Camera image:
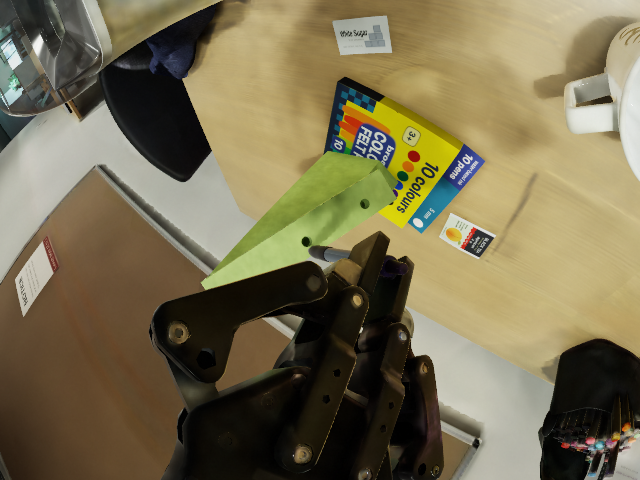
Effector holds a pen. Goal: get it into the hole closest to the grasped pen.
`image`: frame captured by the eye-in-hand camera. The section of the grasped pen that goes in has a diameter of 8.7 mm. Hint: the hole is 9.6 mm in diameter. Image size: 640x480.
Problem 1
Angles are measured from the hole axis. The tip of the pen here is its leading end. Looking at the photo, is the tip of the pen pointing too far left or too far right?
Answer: It's pointing too far left.
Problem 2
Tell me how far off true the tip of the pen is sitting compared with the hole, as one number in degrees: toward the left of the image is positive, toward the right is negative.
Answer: 6°
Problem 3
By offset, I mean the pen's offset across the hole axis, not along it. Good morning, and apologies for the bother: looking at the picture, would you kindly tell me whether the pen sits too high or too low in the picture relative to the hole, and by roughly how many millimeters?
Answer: Too low, by 7.8 mm
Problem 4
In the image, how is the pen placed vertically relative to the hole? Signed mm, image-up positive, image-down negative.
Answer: -7.8 mm
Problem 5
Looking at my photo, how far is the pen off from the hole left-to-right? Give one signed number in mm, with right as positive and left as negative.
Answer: +2.2 mm
